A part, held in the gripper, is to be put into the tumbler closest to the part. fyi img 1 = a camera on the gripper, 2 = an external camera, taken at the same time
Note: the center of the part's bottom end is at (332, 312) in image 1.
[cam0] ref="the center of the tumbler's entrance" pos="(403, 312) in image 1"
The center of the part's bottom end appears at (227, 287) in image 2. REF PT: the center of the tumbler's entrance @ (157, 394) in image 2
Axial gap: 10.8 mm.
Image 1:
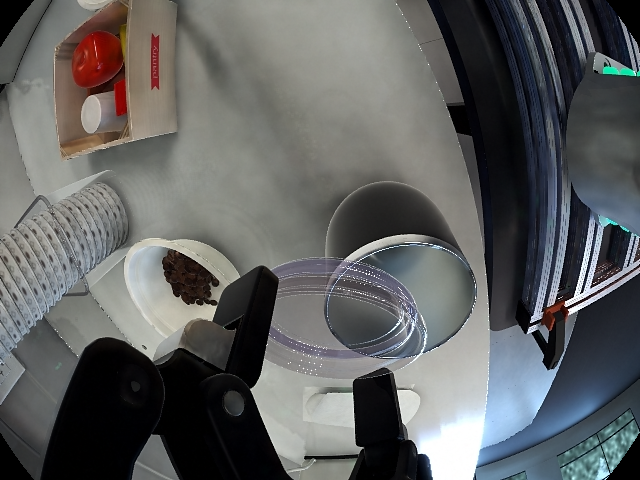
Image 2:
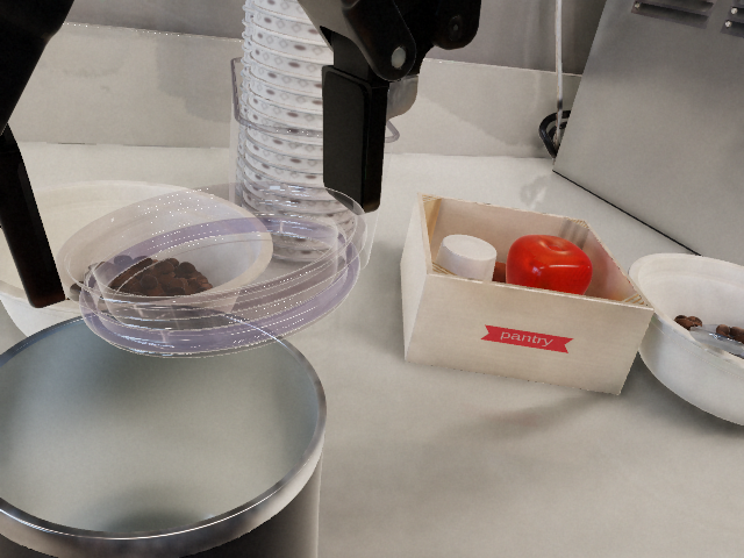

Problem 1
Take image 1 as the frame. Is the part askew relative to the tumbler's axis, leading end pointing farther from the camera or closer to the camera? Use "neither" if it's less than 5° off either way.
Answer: Closer

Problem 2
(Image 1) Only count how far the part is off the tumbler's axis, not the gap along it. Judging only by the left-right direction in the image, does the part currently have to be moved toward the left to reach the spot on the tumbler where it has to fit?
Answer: No

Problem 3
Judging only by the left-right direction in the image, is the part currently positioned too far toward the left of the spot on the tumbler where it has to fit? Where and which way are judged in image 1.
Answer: Yes

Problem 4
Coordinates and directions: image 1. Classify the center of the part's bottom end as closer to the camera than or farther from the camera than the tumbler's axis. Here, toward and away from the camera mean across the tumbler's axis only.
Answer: Closer

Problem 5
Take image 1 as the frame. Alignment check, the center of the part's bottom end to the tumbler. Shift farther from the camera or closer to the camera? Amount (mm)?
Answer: Farther, 13.0 mm

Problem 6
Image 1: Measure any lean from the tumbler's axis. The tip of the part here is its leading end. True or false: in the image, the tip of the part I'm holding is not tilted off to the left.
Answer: True

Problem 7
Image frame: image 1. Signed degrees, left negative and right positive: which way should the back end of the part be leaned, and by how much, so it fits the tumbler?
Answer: +3°
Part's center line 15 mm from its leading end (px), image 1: (328, 343)
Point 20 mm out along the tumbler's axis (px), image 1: (408, 343)
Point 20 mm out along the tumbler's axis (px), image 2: (157, 321)
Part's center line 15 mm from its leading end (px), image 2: (217, 236)
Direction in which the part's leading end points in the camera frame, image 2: [0.06, 0.89, 0.45]
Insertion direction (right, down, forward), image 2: [-0.17, 0.87, 0.47]
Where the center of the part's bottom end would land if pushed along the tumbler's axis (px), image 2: (225, 320)
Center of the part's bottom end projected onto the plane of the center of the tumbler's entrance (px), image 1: (334, 297)

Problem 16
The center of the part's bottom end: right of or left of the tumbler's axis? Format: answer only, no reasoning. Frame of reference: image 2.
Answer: Right
